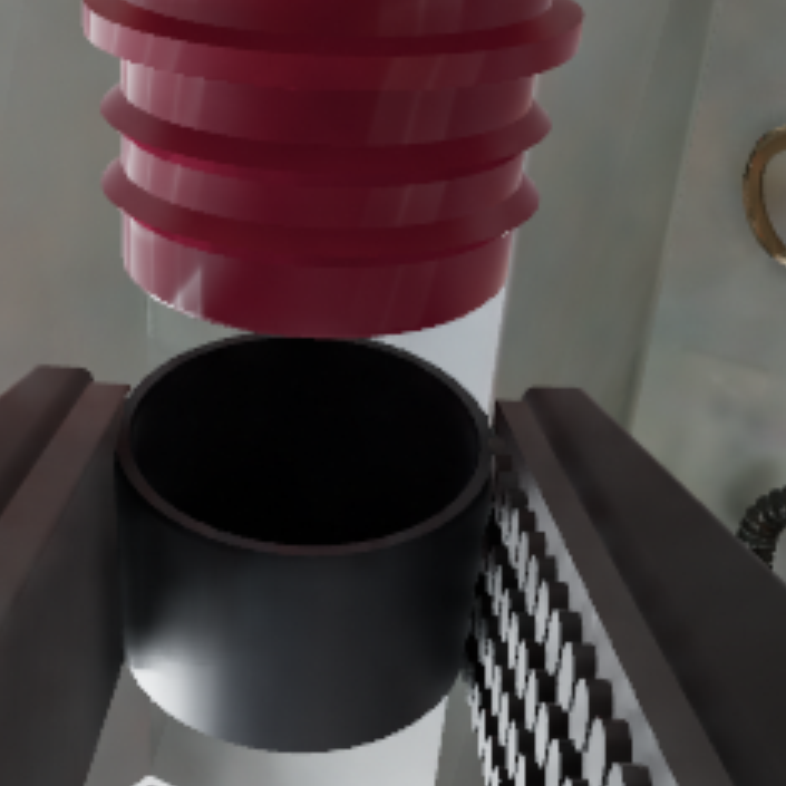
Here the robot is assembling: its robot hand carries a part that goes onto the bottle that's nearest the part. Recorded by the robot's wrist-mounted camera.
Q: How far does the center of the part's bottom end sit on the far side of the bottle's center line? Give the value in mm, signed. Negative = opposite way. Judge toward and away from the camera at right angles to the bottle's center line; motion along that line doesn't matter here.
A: 7.0
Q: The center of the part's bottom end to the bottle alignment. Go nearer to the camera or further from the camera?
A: nearer
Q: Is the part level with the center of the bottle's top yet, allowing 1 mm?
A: no
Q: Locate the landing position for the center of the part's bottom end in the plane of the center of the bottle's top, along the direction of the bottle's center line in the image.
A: (317, 230)
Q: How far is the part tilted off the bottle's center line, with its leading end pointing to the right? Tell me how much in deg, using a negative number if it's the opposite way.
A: 0
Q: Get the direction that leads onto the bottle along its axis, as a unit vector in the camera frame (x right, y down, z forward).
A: [0.02, -0.82, -0.57]
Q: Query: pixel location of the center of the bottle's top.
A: (313, 269)
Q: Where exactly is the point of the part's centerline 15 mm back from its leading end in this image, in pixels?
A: (293, 599)
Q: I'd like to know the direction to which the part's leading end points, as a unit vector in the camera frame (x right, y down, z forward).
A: [0.00, -0.71, -0.71]
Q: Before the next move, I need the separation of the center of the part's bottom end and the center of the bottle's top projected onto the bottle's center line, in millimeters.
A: 13.7 mm
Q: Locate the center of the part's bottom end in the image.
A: (304, 432)
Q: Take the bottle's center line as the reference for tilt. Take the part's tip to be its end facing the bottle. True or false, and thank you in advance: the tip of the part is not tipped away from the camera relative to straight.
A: True
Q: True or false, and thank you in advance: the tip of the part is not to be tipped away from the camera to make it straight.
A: False
